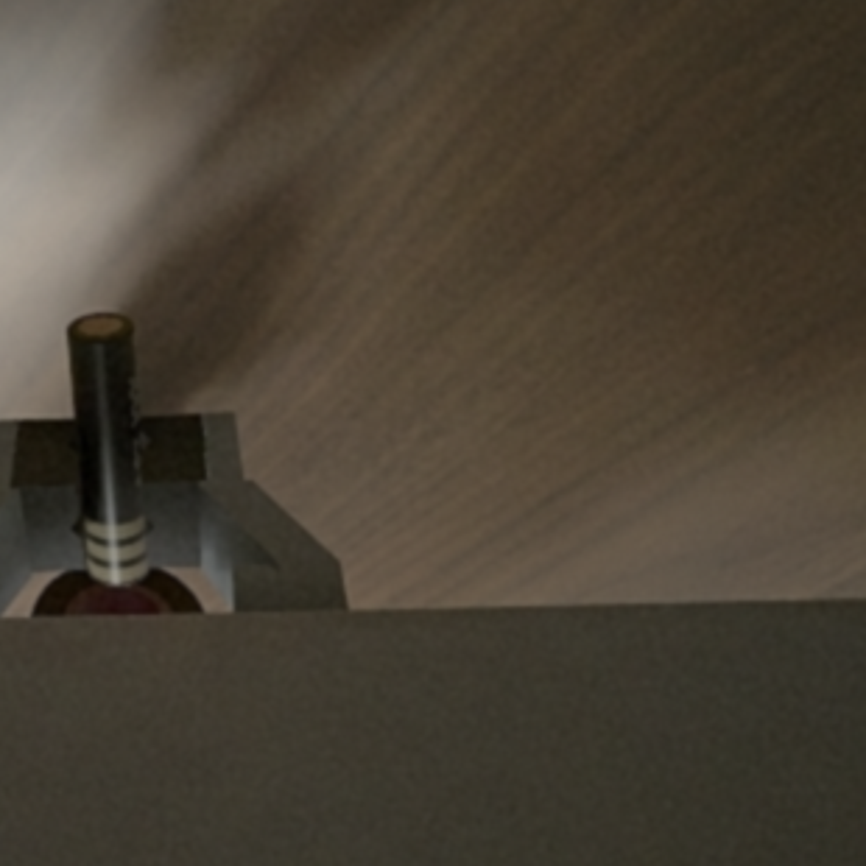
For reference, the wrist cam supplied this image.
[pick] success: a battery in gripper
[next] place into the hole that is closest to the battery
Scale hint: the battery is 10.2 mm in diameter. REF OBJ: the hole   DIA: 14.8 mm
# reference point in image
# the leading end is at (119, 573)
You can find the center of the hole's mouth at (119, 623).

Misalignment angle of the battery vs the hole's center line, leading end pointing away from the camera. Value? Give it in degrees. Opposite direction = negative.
-9

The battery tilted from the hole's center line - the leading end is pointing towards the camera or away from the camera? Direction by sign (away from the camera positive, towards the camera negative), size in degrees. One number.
-9
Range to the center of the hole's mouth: 20.3 cm
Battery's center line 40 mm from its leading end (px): (102, 353)
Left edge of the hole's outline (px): (74, 619)
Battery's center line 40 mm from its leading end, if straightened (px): (133, 377)

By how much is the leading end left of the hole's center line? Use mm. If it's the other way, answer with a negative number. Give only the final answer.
0.5

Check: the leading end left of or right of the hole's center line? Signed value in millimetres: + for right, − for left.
-0.5
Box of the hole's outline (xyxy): [74, 589, 164, 659]

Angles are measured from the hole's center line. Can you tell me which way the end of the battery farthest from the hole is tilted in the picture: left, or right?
Left

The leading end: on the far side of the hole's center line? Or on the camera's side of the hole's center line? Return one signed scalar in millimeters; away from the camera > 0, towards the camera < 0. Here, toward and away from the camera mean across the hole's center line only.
3.5
